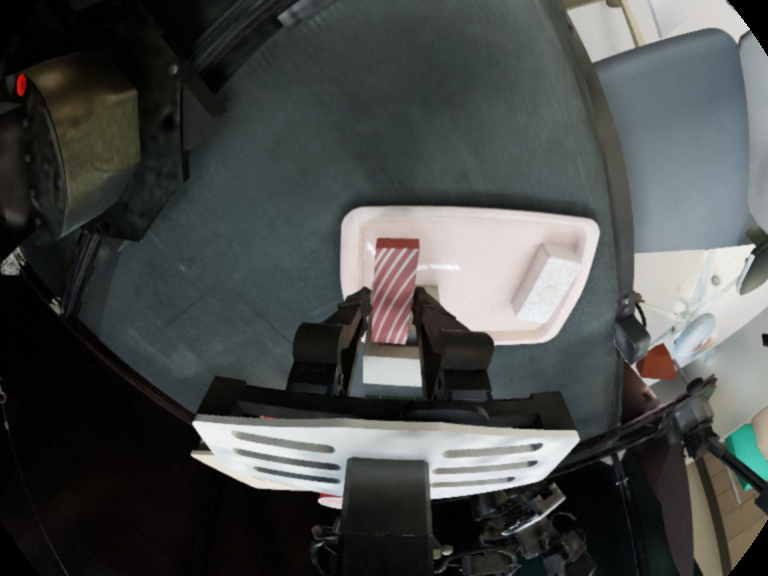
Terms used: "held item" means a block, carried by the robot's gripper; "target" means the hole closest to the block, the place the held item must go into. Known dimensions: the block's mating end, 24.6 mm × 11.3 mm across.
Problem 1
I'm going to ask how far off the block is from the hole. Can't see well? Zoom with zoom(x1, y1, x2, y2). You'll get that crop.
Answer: zoom(290, 230, 430, 370)
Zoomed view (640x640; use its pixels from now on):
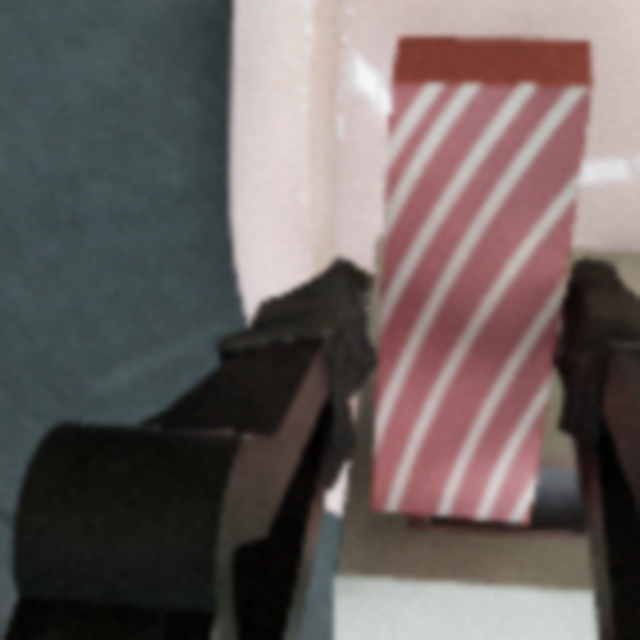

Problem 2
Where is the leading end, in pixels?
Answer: (452, 492)

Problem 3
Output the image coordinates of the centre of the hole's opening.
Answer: (514, 496)

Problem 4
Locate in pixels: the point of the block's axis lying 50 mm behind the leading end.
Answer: (473, 233)

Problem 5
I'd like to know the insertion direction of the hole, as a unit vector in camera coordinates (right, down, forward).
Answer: [-0.05, 0.77, 0.63]

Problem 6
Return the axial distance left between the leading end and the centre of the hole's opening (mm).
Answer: 2 mm

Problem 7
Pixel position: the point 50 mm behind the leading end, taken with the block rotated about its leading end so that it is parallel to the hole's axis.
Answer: (474, 241)

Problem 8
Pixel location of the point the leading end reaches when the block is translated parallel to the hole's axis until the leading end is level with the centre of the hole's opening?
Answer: (451, 501)

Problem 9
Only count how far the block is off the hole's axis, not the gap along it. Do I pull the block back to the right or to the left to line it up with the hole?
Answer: right

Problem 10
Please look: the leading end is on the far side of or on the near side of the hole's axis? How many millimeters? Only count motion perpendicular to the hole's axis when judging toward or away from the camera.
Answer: near side, 3 mm

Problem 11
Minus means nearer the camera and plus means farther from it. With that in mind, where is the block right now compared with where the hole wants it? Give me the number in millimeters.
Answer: -3 mm

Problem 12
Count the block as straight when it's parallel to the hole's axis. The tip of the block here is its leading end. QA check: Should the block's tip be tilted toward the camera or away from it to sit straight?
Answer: The tip should be tilted 2° away from the camera.

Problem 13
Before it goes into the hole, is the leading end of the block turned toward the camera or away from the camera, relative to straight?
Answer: toward

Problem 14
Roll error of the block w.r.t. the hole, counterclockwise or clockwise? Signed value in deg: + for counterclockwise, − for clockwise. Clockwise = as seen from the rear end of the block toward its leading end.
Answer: -1

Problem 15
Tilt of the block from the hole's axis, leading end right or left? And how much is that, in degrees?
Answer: 0°

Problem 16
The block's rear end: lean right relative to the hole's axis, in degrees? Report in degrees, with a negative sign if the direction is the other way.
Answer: 0
